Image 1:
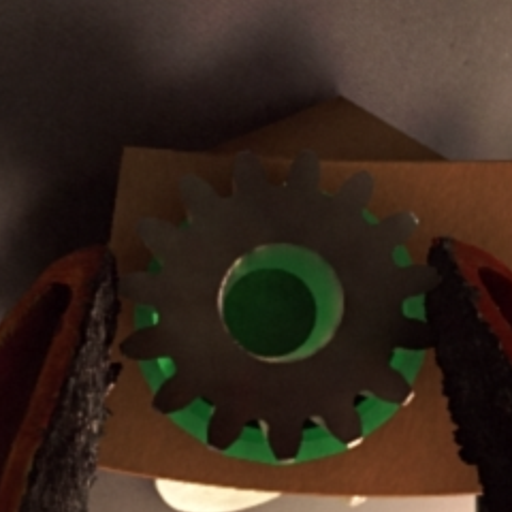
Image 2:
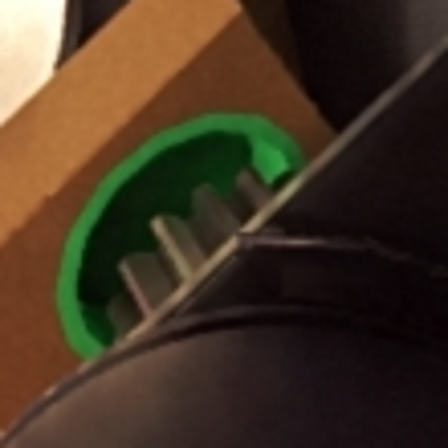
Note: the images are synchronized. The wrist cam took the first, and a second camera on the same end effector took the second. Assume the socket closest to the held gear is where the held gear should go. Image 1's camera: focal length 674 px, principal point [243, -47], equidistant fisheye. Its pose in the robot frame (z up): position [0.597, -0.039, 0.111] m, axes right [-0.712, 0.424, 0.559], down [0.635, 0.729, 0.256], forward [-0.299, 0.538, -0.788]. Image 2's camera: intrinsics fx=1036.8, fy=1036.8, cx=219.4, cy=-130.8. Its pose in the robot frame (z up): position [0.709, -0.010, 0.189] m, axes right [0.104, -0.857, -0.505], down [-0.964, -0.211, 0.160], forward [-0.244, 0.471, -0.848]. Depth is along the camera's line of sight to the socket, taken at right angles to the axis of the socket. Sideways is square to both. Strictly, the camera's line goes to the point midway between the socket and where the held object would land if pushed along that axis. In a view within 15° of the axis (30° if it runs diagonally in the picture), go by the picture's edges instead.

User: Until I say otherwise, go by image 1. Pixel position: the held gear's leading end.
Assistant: [269, 312]
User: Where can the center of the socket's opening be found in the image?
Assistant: [279, 324]
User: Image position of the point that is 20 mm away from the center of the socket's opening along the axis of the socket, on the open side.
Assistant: [270, 324]
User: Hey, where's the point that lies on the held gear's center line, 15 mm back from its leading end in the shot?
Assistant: [276, 307]
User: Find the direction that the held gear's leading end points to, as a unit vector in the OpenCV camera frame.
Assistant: [-0.02, 0.55, 0.83]
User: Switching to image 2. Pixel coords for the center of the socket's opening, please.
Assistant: [193, 247]
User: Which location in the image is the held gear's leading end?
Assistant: [225, 271]
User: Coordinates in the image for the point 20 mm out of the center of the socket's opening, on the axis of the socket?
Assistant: [257, 318]
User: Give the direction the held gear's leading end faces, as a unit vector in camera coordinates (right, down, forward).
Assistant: [-0.44, -0.38, 0.81]
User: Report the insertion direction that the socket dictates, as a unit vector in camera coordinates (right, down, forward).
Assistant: [-0.52, -0.26, 0.81]
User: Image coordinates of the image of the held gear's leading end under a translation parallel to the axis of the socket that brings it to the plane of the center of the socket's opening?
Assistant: [204, 247]
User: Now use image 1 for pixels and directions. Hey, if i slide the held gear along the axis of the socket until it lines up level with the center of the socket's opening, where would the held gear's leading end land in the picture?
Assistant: [272, 313]
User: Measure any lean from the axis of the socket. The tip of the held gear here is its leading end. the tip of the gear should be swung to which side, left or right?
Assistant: right
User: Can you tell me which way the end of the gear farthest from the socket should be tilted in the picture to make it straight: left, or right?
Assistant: Left
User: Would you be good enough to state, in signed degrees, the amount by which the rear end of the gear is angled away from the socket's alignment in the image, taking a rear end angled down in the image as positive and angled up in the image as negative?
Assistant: -1.9°
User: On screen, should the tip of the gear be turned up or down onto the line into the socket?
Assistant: up
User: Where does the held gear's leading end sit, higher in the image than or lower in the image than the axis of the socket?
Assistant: higher
